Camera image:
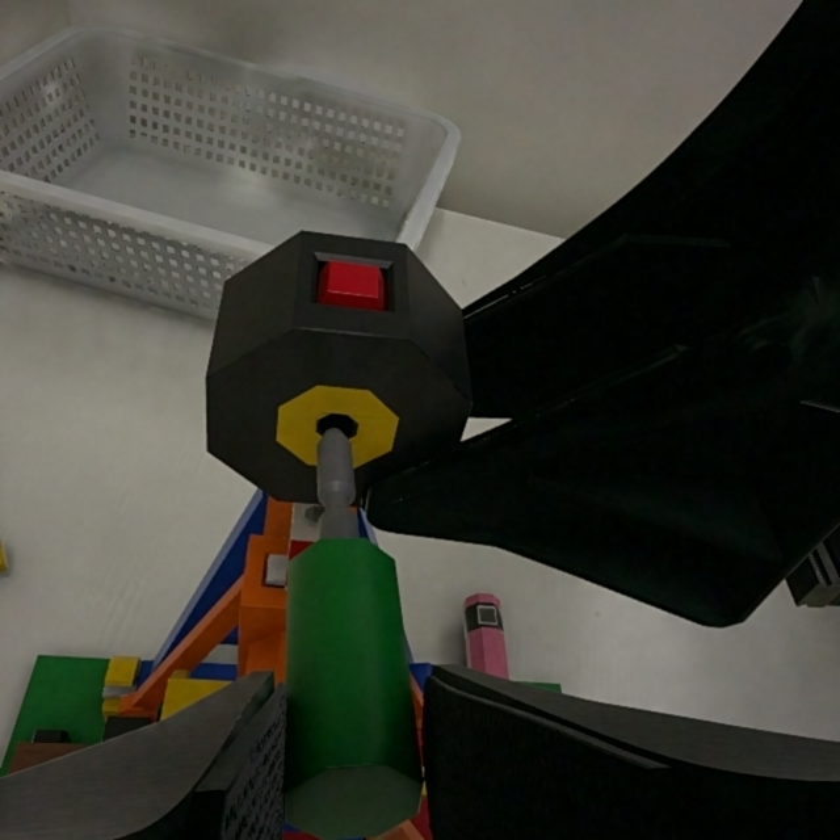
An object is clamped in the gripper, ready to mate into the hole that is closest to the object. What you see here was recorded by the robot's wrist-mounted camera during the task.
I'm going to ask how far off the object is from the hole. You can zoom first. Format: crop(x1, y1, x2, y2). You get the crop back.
crop(220, 380, 480, 640)
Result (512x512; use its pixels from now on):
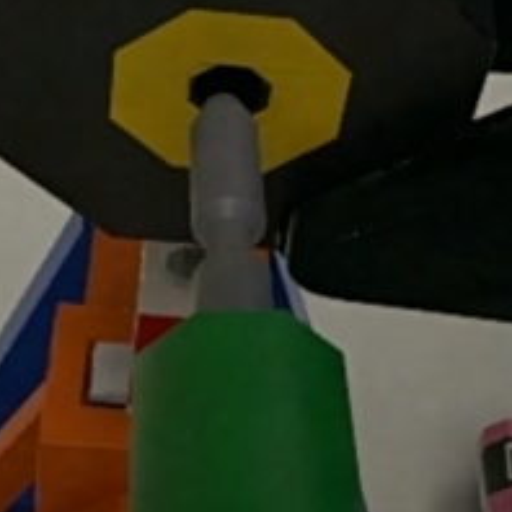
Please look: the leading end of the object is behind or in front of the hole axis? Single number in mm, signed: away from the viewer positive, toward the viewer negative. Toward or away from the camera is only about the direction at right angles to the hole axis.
-6.6
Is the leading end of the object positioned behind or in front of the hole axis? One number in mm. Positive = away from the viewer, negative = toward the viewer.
-6.6
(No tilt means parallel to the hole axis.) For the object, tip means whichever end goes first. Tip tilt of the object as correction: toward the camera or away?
As correction, the tip should be tilted 11° toward the camera.
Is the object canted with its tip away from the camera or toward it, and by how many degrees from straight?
Tip away from the camera, 11°
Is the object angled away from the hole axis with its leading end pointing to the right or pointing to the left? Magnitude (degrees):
3 degrees left
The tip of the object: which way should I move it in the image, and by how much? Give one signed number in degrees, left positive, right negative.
-3°
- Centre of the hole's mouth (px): (229, 95)
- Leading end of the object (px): (222, 104)
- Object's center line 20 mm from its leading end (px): (230, 257)
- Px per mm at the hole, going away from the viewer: 7.1
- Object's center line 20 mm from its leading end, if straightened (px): (216, 290)
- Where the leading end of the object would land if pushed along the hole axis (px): (224, 47)
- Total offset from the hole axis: 6.6 mm
